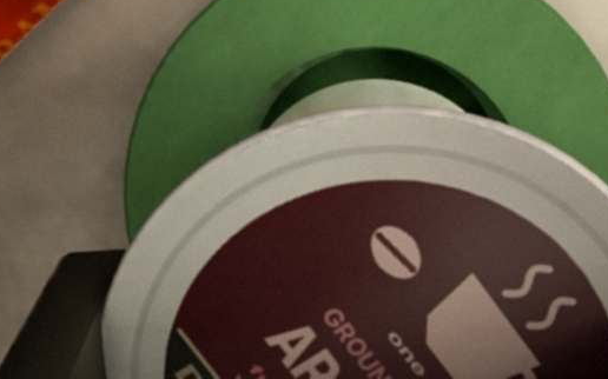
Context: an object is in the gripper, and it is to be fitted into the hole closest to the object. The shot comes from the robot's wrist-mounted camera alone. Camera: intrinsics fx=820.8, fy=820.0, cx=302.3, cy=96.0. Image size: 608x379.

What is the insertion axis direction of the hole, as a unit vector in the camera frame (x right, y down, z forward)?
[0.10, -0.04, 0.99]
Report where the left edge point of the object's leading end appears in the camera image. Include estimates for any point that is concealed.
(242, 205)
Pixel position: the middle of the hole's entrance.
(373, 199)
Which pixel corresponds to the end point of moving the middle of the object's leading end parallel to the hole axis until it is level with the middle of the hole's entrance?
(373, 200)
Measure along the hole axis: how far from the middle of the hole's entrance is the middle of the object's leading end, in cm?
Can't tell exactly from nearly end-on: probably 0.10 to 1.40 cm. A side view would help.
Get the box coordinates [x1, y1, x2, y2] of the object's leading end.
[243, 77, 506, 323]
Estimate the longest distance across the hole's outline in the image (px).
309 px
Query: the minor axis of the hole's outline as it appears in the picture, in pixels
301 px
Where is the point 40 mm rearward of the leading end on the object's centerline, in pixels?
(388, 367)
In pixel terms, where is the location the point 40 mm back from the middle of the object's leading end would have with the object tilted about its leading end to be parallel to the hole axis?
(366, 283)
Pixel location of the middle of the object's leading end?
(373, 205)
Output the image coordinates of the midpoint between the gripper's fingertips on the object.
(383, 318)
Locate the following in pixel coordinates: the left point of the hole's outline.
(221, 197)
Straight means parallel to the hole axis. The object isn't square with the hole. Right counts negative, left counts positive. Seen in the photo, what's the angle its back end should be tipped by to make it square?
3°
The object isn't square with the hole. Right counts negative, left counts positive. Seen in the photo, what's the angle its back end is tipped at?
-3°
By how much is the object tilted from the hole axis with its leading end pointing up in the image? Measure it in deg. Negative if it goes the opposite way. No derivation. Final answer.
11
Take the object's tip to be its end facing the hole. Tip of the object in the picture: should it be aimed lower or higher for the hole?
lower
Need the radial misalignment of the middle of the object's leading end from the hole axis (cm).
0.01 cm
